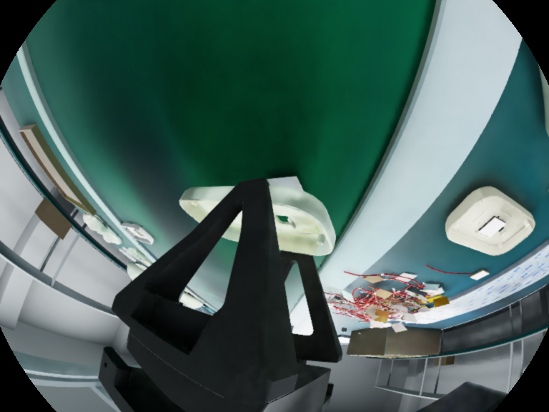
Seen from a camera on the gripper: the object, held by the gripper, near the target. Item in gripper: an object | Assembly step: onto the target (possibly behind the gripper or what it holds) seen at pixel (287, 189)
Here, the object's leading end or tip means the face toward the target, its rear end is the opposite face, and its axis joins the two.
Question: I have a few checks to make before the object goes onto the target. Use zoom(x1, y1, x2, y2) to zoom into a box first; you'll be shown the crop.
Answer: zoom(100, 60, 360, 320)
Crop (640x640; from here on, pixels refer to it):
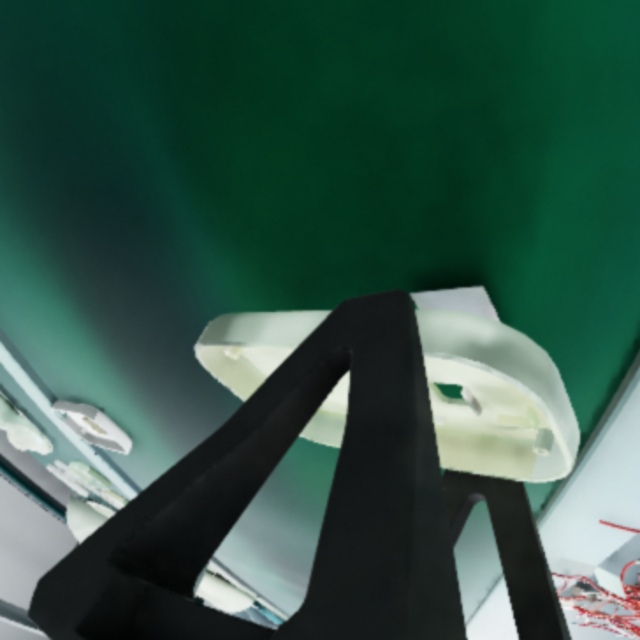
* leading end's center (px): (377, 374)
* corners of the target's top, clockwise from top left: (409, 294), (484, 284), (510, 345), (441, 349)
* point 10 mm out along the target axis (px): (451, 346)
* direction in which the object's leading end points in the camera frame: [0.33, -0.83, 0.46]
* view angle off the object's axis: 67 degrees
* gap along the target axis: 28.3 mm
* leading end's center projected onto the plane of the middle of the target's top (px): (412, 296)
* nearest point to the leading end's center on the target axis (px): (432, 400)
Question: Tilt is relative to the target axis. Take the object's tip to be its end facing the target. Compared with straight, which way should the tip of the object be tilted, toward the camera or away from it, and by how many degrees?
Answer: Away from the camera, 9°
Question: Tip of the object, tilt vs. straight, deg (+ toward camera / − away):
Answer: 9°
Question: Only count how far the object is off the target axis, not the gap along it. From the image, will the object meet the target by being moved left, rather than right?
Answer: No
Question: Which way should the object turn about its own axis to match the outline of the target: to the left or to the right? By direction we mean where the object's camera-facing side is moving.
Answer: left
